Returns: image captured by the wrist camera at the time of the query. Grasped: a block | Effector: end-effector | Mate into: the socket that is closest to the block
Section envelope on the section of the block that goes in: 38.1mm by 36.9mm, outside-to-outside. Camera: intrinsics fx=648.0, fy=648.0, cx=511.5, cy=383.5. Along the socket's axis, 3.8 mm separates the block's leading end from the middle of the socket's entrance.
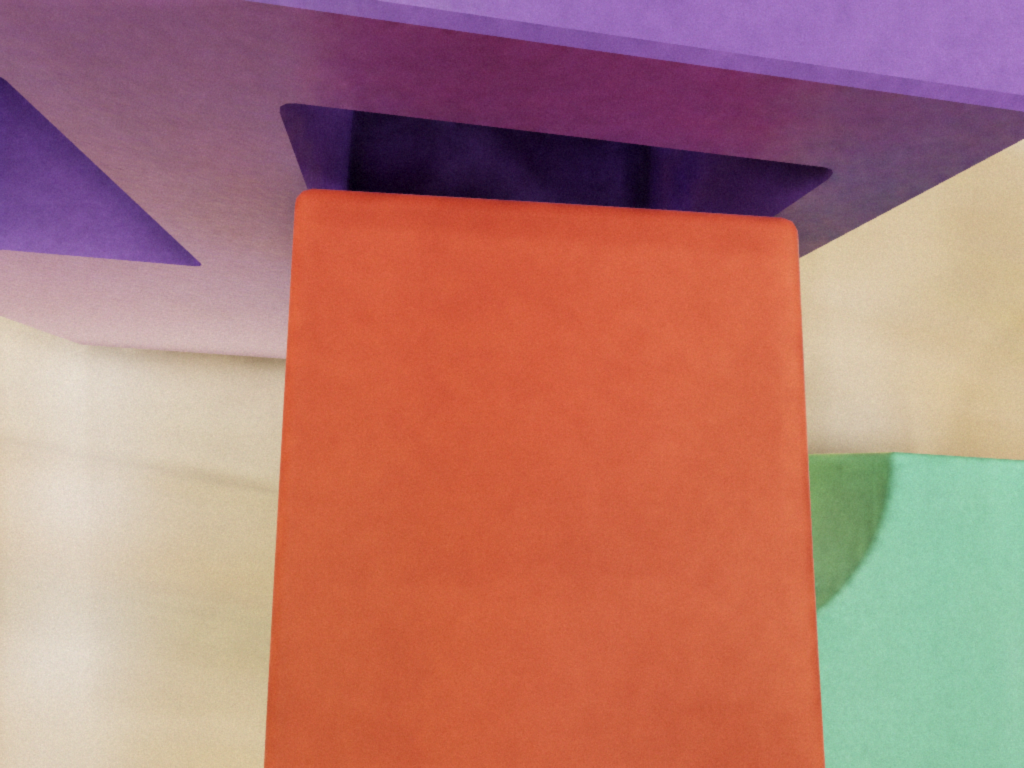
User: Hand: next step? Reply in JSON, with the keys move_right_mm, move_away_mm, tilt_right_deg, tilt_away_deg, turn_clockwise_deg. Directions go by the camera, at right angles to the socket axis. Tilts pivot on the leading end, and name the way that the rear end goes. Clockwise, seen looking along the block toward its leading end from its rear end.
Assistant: {"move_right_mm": 0.1, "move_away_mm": -0.3, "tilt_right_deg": -2, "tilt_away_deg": 1, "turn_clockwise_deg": 2}
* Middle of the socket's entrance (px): (523, 239)
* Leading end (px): (520, 277)
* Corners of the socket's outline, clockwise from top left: (269, 99), (842, 169), (644, 305), (340, 279)
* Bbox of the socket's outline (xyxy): [269, 99, 842, 305]
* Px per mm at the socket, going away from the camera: 3.5
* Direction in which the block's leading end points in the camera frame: [0.01, -0.99, 0.14]
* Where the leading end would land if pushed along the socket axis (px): (522, 239)
